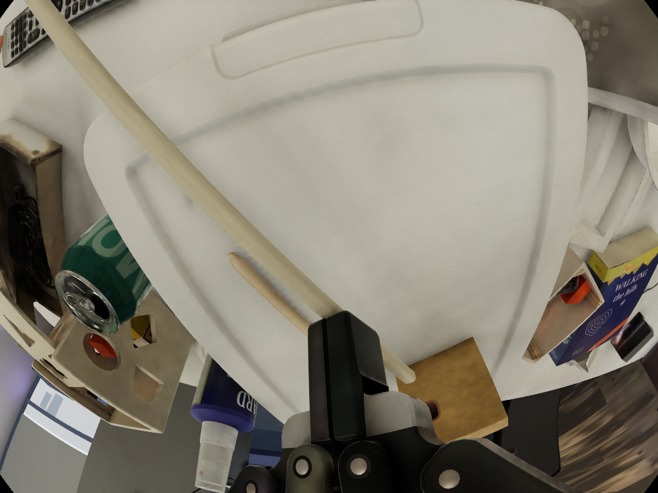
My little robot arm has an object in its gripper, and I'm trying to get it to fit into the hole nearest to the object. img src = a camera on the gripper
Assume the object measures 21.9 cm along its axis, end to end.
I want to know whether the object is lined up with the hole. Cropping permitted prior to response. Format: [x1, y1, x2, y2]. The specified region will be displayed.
[380, 340, 480, 440]
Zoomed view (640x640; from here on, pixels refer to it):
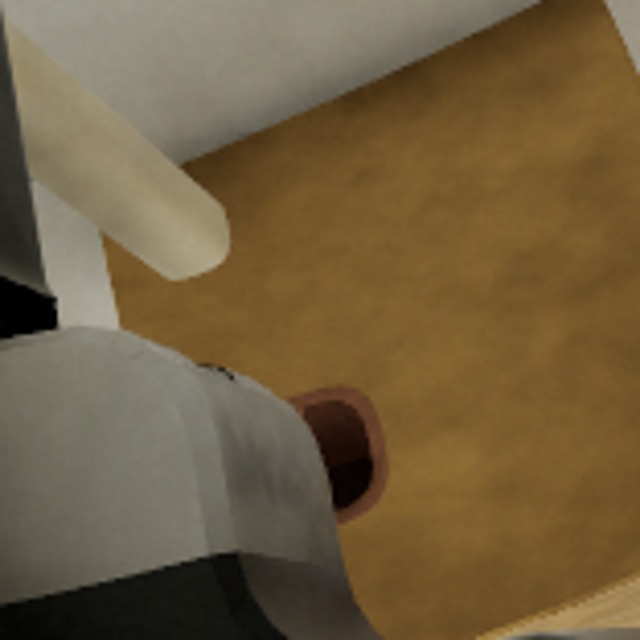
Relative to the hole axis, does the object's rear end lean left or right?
Left
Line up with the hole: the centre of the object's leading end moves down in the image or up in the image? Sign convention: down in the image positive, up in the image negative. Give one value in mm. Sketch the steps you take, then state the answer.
Leading end at (192, 240), hole at (311, 461)
Gap along the axis ≈ 29.1 mm
Pushed straight in, it lands at (294, 353)
Its miss has a component of 108.1 px up in the image
Scale that way ≈ 10.35 px/mm
Offset = 108.1 / 10.35 = 10.4 mm
Answer: +10.4
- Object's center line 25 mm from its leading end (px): (49, 124)
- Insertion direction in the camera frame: [0.53, 0.70, 0.49]
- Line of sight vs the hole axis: 21°
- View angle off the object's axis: 29°
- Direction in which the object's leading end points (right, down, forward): [0.58, 0.64, 0.50]
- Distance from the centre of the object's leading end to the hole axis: 10.5 mm
